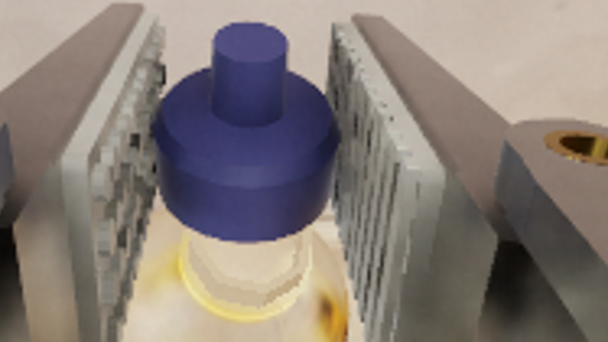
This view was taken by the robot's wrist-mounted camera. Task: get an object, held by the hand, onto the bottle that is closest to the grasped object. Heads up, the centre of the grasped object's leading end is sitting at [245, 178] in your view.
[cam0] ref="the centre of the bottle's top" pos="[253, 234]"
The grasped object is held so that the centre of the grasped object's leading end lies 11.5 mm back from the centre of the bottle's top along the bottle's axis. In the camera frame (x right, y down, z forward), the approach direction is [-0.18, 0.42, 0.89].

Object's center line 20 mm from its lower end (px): [250, 56]

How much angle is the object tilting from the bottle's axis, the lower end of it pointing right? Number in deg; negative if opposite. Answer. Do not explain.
10

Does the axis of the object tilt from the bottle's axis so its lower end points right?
Yes
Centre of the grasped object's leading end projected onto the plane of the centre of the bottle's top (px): [235, 215]
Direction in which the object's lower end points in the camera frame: [-0.06, 0.67, 0.74]
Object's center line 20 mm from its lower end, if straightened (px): [268, 91]

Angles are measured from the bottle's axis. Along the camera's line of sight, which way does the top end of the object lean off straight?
Away from the camera

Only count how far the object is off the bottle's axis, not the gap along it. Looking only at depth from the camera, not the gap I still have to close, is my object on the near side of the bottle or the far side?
It's on the far side.
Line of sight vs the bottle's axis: 27°
